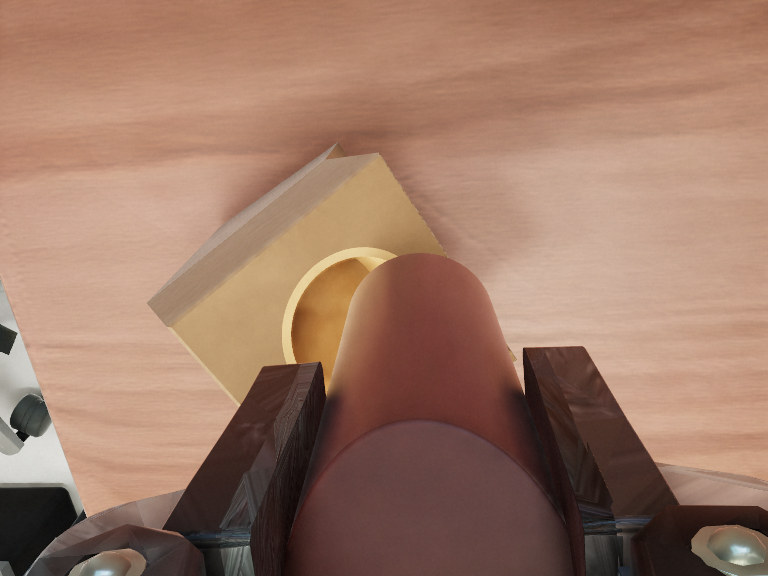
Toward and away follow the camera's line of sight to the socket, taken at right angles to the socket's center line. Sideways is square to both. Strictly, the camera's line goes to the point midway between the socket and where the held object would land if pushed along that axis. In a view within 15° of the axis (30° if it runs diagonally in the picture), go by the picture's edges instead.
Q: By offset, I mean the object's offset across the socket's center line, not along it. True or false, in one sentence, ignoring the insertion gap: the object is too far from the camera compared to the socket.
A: True, it is too far from the camera.
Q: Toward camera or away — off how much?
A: 4.9 mm away from the camera.
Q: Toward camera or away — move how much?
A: 4.9 mm toward the camera.
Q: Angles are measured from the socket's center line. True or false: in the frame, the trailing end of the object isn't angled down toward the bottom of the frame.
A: False
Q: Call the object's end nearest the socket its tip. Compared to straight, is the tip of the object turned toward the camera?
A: No
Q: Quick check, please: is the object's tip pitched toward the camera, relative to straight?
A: No
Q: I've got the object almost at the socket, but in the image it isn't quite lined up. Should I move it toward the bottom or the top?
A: bottom
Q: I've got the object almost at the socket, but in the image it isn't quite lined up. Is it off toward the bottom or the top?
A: top
